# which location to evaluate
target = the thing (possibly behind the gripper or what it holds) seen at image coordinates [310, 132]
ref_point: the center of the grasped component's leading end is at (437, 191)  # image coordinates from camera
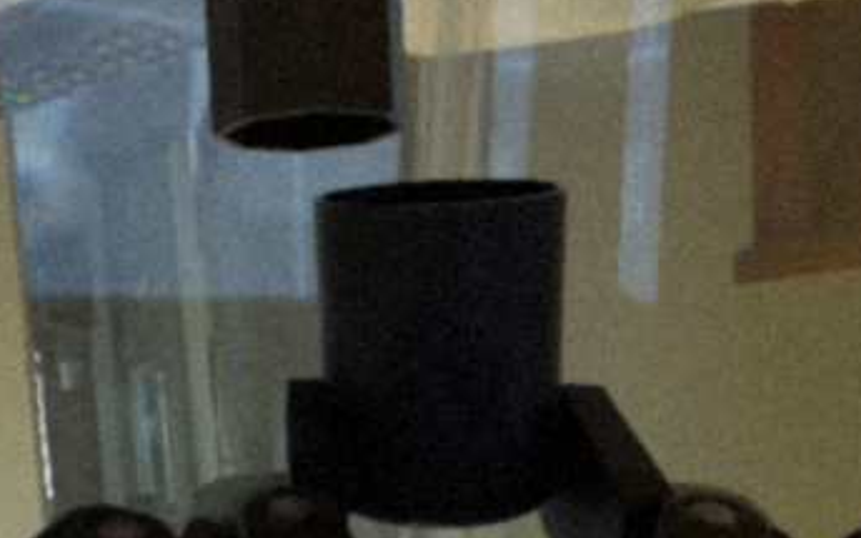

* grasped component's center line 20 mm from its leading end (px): (439, 334)
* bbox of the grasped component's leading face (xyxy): [312, 178, 567, 206]
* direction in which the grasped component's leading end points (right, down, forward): [-0.06, -0.95, -0.32]
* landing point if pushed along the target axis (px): (434, 106)
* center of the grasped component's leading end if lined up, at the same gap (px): (314, 211)
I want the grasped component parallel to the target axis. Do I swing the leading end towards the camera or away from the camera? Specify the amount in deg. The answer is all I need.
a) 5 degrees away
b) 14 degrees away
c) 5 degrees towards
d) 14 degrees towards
b
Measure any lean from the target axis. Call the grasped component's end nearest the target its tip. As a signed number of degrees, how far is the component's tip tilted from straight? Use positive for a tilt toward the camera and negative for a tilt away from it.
+14°
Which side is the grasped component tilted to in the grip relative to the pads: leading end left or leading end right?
left
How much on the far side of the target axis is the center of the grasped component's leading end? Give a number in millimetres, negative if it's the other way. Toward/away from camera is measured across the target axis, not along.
-10.5
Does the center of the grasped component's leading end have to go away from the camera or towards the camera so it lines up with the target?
away
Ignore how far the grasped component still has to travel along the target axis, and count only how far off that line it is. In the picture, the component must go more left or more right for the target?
More left
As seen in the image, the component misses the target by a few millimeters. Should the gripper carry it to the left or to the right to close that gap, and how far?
To the left, 17.6 mm
